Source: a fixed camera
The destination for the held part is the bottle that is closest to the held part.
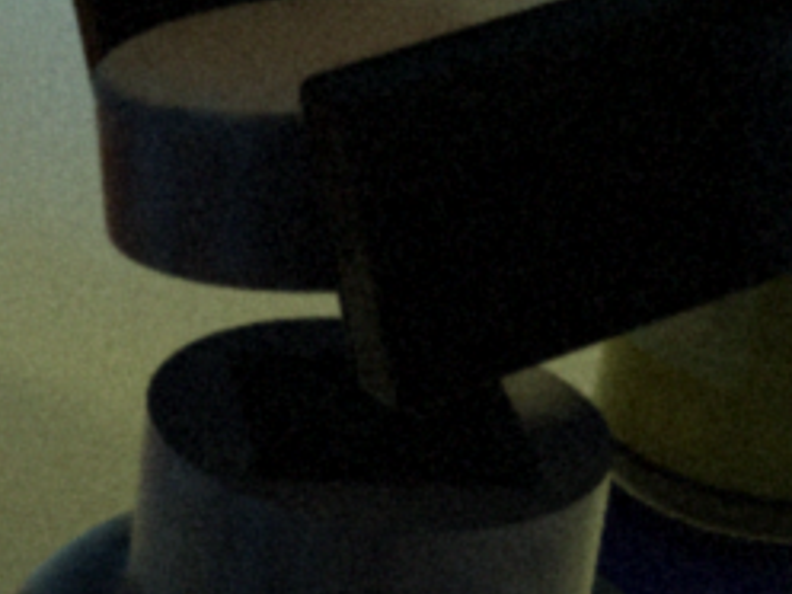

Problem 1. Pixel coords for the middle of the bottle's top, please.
[382, 416]
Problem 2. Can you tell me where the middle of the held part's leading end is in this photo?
[387, 208]
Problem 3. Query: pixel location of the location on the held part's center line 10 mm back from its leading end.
[376, 73]
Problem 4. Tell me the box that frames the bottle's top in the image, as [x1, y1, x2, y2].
[148, 318, 614, 529]
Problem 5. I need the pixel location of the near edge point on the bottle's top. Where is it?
[367, 527]
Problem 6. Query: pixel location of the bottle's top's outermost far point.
[394, 321]
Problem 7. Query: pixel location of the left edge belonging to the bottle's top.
[146, 385]
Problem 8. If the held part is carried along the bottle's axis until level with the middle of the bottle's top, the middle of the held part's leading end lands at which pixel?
[359, 414]
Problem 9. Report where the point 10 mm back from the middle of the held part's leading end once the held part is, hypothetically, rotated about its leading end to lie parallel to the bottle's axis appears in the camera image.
[405, 78]
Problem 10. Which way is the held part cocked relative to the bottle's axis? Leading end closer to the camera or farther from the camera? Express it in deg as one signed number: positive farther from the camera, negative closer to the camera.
-5.5
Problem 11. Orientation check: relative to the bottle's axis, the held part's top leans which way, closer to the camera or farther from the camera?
Farther
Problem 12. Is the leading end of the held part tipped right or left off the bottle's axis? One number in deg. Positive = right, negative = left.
11.9
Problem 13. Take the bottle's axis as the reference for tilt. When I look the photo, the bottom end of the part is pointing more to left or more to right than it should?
right
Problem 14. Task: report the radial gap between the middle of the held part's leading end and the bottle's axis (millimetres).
1.7
